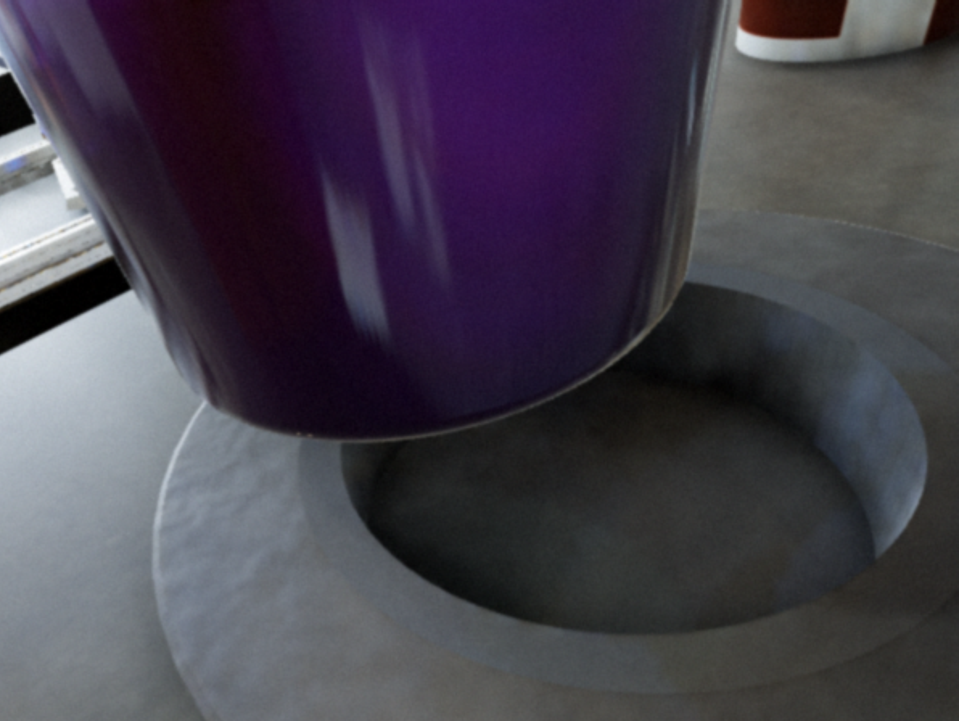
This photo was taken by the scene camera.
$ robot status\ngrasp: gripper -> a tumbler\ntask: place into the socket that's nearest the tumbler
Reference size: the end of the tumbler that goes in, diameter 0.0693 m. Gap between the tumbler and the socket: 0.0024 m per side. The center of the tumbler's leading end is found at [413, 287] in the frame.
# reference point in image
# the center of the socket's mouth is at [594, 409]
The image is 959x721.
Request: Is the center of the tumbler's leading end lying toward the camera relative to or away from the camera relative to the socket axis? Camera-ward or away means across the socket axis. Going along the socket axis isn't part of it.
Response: away

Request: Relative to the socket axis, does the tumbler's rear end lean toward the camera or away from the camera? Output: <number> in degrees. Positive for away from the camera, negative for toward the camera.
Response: -1.1

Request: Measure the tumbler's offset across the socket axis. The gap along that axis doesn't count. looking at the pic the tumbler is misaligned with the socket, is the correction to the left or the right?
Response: to the right

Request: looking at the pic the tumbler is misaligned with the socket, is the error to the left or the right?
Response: to the left

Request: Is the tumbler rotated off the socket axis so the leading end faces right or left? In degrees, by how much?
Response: right, 1.0°

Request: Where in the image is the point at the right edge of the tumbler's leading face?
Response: [674, 247]

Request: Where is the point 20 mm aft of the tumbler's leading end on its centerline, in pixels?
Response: [385, 138]

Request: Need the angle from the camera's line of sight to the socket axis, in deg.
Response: 51.0°

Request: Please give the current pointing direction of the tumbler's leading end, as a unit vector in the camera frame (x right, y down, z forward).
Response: [0.24, 0.71, 0.66]

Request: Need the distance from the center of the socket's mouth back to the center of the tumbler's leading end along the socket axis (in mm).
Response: 19.7 mm

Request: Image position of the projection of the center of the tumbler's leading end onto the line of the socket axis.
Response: [597, 285]

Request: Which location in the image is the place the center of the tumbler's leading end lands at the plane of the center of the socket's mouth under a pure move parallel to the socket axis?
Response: [432, 399]

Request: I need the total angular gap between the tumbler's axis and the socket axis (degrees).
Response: 1.5°
